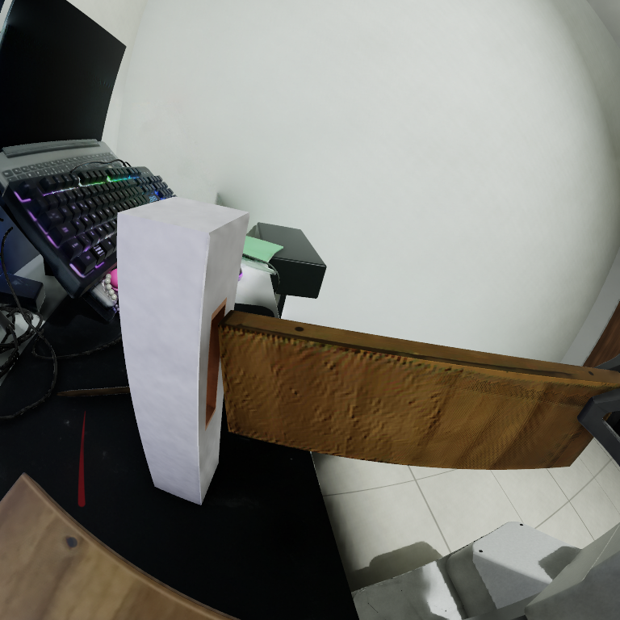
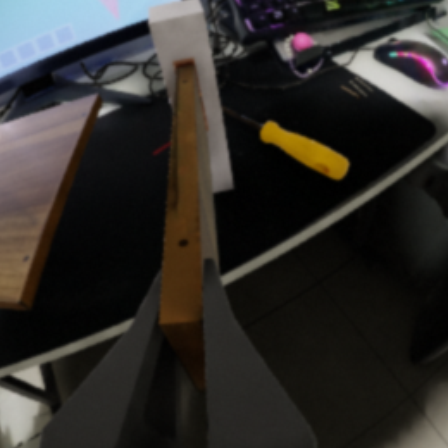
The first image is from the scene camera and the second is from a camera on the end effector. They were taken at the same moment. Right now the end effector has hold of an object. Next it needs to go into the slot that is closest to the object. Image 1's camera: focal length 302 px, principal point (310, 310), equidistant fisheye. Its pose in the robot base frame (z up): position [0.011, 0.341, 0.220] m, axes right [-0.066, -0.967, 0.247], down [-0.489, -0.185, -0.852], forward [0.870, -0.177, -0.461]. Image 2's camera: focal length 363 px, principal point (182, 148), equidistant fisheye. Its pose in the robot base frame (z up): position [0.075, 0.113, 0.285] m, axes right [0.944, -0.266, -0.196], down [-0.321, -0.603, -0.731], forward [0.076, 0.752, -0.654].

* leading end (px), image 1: (228, 377)
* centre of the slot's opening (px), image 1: (213, 372)
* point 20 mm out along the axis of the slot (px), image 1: (253, 385)
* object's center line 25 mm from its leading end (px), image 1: (279, 389)
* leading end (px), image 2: (193, 103)
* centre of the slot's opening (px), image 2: (191, 98)
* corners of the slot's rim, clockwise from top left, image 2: (174, 64), (193, 60), (207, 128), (190, 132)
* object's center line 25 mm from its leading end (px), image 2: (193, 118)
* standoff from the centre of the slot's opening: 0.75 cm
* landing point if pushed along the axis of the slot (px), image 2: (192, 98)
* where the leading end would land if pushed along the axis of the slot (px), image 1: (213, 372)
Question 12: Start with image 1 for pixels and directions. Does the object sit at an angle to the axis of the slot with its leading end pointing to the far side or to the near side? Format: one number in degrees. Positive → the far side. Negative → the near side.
9
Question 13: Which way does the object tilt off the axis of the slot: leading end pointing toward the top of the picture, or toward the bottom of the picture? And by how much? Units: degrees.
4° down
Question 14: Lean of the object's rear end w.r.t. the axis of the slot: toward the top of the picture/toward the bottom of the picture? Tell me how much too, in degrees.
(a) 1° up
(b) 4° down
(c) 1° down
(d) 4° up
d
